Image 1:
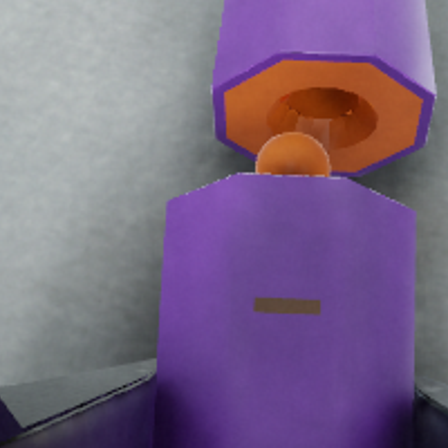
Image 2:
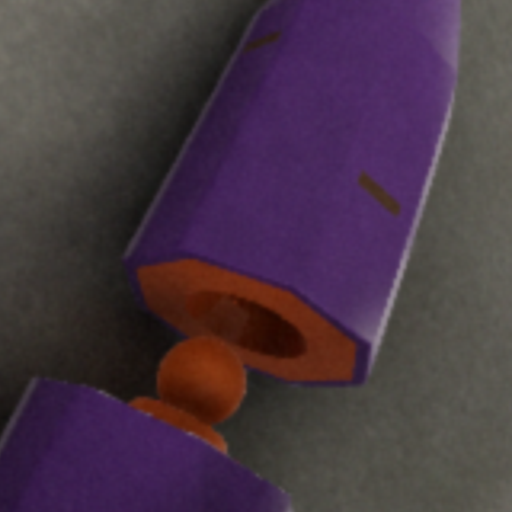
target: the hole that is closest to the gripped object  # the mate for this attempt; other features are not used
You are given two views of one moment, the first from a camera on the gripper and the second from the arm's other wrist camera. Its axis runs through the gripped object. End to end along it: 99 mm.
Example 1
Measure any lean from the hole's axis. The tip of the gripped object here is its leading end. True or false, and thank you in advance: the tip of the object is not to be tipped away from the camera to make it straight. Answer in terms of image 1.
False
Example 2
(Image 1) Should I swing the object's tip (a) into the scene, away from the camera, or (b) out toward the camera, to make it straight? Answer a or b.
a
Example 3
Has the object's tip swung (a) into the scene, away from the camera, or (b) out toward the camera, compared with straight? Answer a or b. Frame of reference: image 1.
b
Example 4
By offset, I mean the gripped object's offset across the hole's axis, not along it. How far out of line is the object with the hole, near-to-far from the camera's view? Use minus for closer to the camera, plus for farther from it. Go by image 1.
-3.1 mm
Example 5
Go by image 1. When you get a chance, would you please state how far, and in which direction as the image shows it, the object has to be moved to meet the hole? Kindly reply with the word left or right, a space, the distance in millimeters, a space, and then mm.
right 4.2 mm
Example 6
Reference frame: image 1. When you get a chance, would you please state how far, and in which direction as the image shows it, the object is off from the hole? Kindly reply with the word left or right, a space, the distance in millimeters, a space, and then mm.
left 4.2 mm
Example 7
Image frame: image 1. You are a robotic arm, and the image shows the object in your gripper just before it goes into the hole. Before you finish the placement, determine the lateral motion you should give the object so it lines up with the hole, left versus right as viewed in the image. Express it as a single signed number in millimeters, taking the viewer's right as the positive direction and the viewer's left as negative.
+4.2 mm
